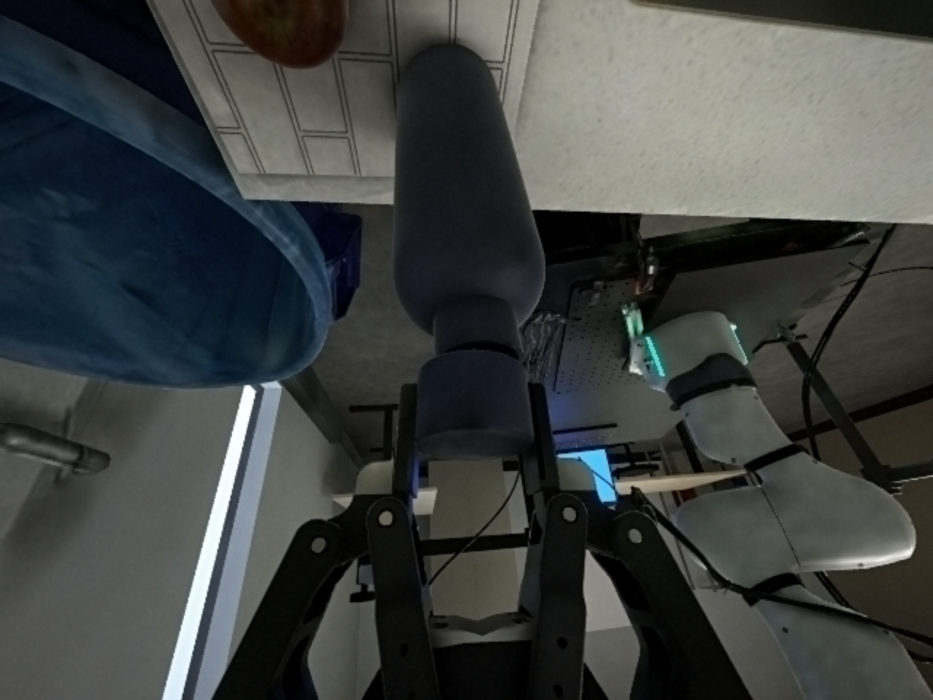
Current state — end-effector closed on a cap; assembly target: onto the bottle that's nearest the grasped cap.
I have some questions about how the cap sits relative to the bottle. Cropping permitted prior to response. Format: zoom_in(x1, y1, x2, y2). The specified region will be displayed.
zoom_in(370, 290, 590, 510)
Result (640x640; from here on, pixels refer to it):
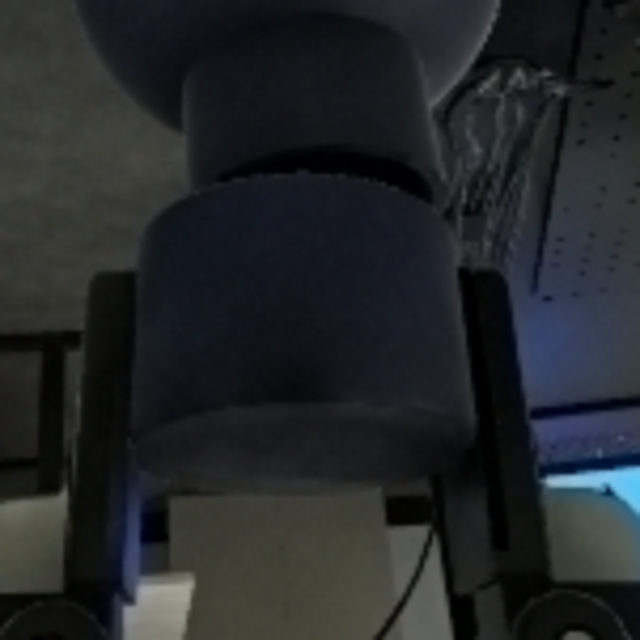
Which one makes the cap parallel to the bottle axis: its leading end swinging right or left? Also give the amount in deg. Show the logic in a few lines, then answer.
Leading end at (294, 251)
20 mm back along its center line: (299, 396)
If it were straight, that would be at (310, 395)
The difference has a component of 11.0 px left
At about 8.08 px/mm, that's 11.0 / 8.08 = 1.4 mm
Its back end leans asin(1.4 / 20) = 4° that way, so its leading end points right
Answer: 4° left
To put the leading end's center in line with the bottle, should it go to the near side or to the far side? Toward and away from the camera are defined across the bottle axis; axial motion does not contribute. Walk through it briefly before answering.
Leading end at (294, 251), bottle at (318, 214)
Gap along the axis ≈ 7.1 mm
Pushed straight on, it lands at (289, 204)
Its miss has a component of 12.5 px to the near side
Scale that way ≈ 3.43 px/mm
Offset = 12.5 / 3.43 = 3.6 mm
Answer: Far side
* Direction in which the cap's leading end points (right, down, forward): [-0.02, -0.86, 0.52]
